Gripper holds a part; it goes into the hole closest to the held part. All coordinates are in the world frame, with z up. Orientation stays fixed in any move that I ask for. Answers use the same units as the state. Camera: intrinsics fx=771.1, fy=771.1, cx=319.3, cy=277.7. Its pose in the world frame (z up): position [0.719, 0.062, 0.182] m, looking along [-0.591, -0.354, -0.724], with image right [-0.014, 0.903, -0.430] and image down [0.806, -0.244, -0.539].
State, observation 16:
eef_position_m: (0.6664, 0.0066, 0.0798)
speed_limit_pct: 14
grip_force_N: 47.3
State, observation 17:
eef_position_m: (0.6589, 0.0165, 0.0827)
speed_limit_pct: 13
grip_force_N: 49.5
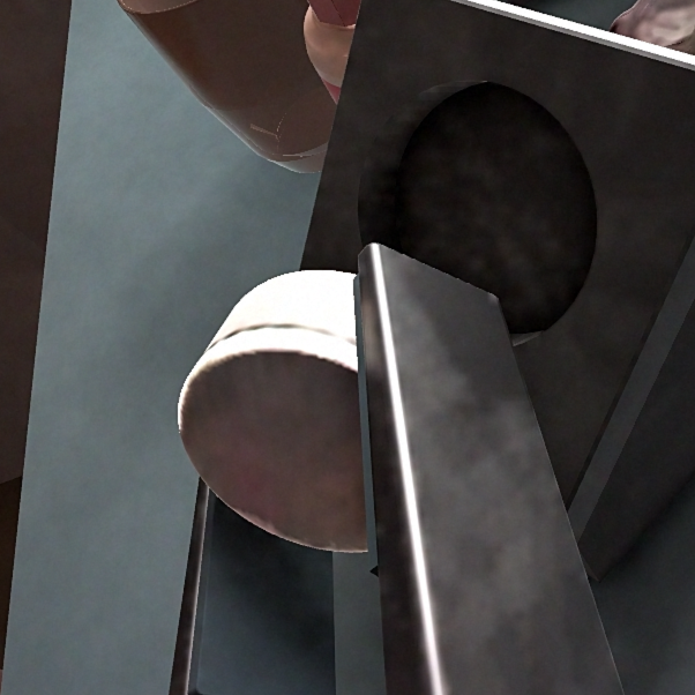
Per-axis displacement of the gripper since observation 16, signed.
(-0.0075, 0.0099, 0.0029)
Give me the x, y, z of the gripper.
(0.6589, 0.0165, 0.0827)
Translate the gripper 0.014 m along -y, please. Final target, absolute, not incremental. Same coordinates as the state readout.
(0.6589, 0.0025, 0.0827)
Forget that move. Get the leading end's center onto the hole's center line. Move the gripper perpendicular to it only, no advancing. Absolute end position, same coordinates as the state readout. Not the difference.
(0.6486, 0.0333, 0.1001)
